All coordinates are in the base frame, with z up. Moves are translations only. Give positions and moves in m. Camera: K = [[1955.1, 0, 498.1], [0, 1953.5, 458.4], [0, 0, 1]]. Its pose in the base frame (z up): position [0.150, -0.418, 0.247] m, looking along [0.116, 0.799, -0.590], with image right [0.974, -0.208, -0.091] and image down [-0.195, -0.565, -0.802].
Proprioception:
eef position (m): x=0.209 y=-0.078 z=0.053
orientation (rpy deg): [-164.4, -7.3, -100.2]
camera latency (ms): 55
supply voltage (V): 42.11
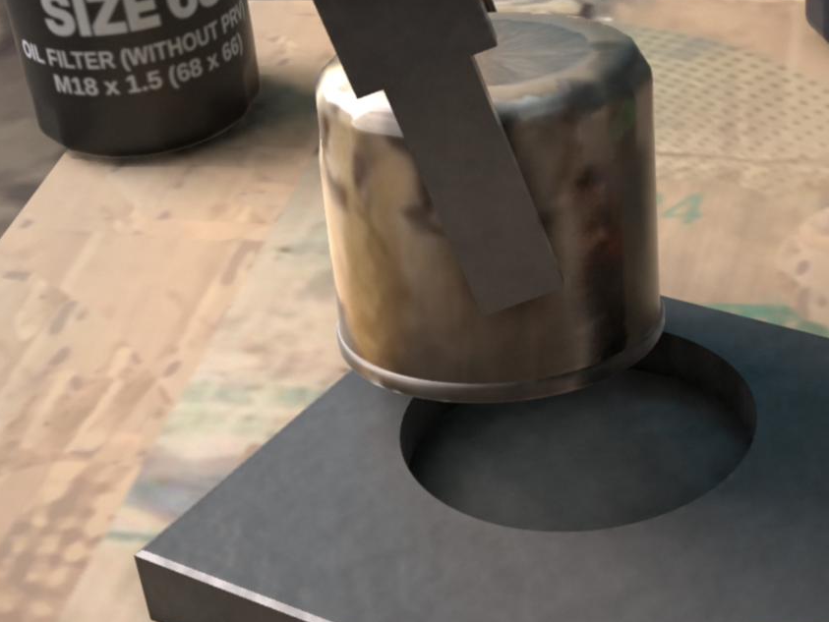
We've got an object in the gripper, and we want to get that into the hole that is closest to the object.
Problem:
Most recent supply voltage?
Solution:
42.11 V

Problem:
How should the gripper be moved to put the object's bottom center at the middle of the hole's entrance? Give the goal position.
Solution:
x=0.220 y=-0.098 z=0.042
